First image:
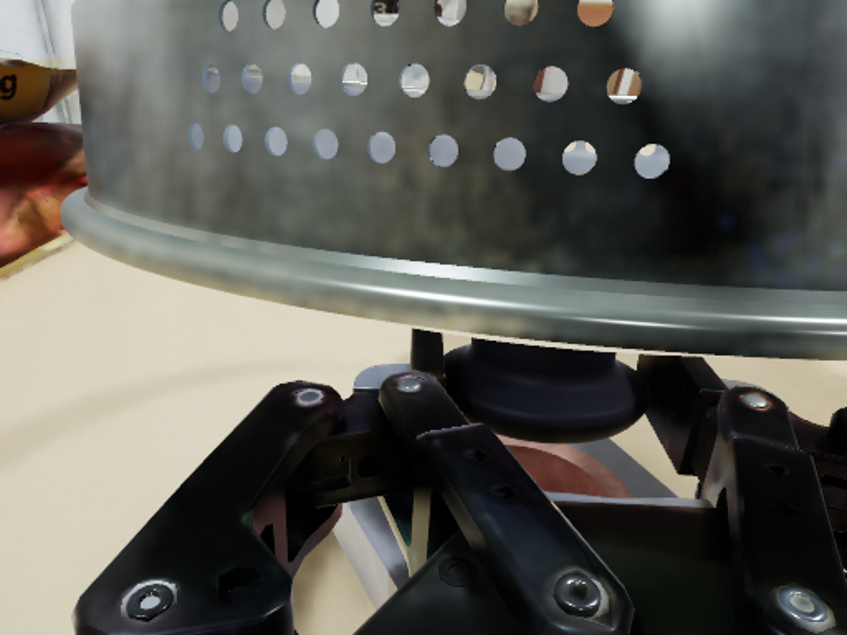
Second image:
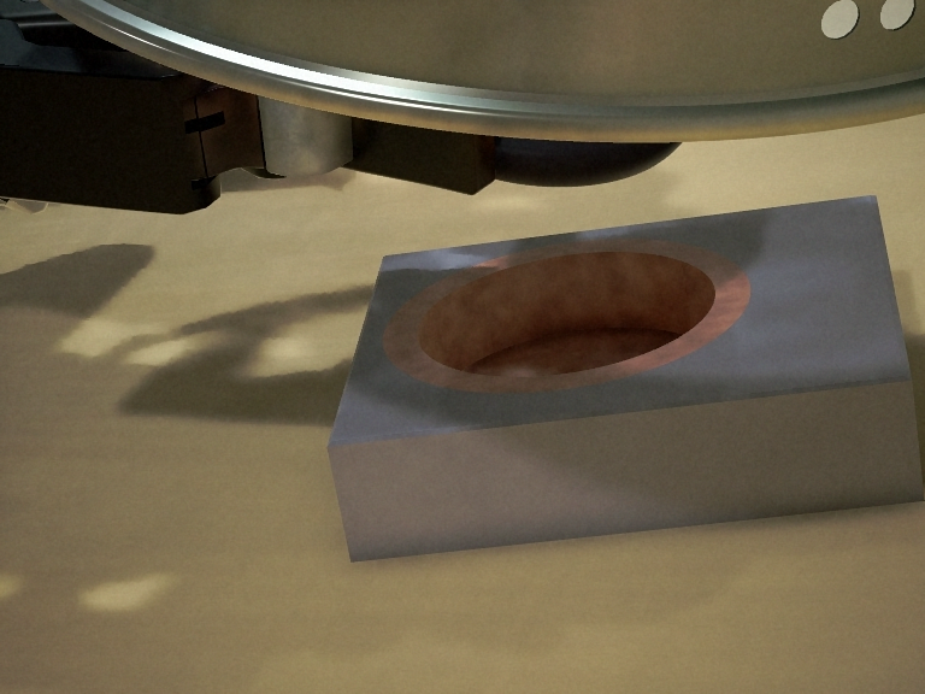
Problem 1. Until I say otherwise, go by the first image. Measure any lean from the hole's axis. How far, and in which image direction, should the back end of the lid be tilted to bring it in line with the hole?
3° to the right
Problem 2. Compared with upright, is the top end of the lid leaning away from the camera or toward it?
away
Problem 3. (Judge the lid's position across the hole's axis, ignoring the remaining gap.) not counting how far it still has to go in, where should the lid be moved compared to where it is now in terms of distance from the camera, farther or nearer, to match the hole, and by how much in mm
nearer, 2 mm
